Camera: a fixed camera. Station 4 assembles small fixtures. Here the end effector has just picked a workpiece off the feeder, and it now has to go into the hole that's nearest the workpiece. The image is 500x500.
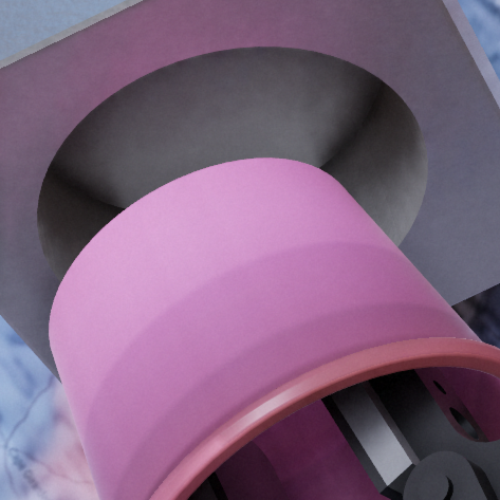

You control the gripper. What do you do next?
Tilt the workpiece's back end 13° left and 5° to the near side, pivoting on its leading end. Shift the workpiece 8.2 mm right and 10.0 mm to the near side. Then slide it straight in.
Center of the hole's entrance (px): x=237, y=200
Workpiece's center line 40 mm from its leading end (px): x=308, y=457
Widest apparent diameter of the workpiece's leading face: 338 px
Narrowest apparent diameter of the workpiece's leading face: 203 px
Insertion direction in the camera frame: [-0.28, -0.64, 0.71]
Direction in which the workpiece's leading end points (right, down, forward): [-0.49, -0.63, 0.60]
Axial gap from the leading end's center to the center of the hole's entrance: 7.2 mm
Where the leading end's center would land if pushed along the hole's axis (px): x=200, y=252
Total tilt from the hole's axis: 14°
